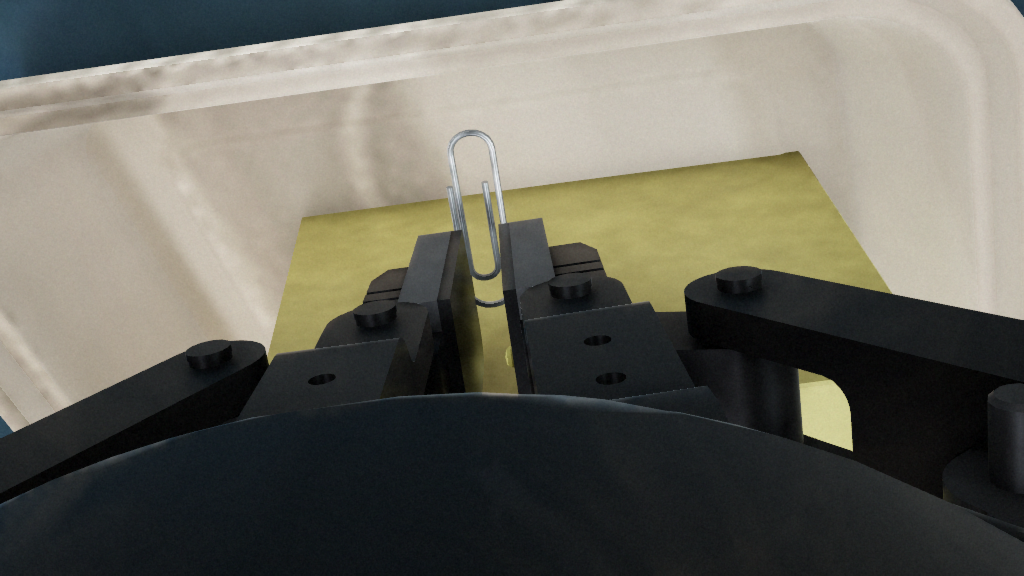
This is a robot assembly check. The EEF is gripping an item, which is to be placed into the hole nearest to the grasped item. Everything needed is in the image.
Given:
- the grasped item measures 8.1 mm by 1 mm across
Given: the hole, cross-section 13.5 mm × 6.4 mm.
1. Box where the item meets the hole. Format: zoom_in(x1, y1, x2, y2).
zoom_in(310, 100, 650, 440)
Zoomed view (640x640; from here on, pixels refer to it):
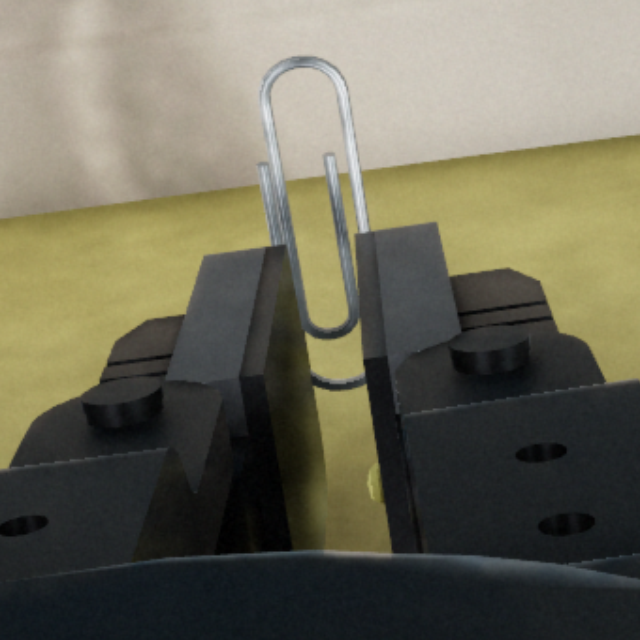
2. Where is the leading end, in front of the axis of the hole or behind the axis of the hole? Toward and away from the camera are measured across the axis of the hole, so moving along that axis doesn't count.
in front
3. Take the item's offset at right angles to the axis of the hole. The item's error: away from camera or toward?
Toward the camera.
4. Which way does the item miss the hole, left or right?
left
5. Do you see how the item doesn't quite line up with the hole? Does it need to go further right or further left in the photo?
It needs to go further right.
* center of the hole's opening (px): (444, 474)
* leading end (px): (346, 389)
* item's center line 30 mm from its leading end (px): (291, 56)
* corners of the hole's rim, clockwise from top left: (366, 463), (518, 444), (525, 484), (369, 505)
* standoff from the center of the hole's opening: 12 mm
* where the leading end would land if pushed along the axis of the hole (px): (364, 503)
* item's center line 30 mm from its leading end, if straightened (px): (293, 54)
